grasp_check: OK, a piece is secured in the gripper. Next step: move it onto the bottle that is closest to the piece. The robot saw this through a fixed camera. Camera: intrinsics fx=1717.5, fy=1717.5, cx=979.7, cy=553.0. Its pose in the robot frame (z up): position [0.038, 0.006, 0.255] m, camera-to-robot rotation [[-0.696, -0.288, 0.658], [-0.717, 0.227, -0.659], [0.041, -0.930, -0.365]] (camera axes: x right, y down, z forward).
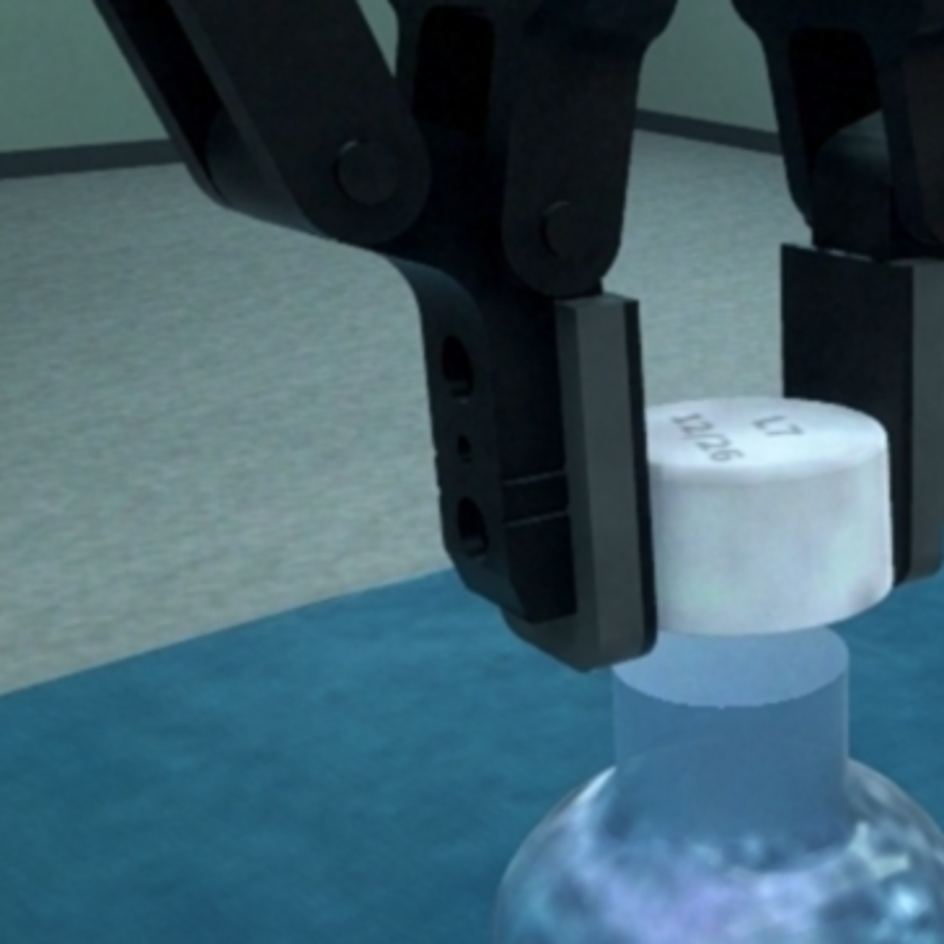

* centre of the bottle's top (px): (730, 654)
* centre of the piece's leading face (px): (745, 584)
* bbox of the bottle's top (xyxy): [610, 608, 847, 706]
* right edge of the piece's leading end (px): (892, 578)
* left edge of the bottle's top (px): (609, 656)
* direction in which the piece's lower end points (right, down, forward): [0.00, 0.95, 0.32]
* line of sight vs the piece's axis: 71°
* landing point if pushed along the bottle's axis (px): (746, 652)
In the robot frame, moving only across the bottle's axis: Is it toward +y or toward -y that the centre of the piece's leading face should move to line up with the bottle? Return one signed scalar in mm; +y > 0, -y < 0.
2
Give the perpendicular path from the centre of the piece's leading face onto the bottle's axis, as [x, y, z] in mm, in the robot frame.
[0.8, 1.6, 0.0]
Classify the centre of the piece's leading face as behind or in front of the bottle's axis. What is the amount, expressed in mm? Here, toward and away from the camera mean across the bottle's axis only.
0 mm
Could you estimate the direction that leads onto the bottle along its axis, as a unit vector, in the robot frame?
[0.00, 0.00, -1.00]
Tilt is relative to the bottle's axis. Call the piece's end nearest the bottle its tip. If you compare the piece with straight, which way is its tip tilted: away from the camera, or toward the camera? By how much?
Toward the camera, 3 degrees
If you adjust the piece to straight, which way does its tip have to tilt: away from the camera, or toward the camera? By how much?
Away from the camera, 3 degrees
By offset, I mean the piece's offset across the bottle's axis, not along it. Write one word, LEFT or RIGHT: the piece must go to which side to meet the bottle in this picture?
LEFT
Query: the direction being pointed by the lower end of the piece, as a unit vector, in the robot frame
[-0.06, 0.01, -1.00]
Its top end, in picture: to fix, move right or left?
right
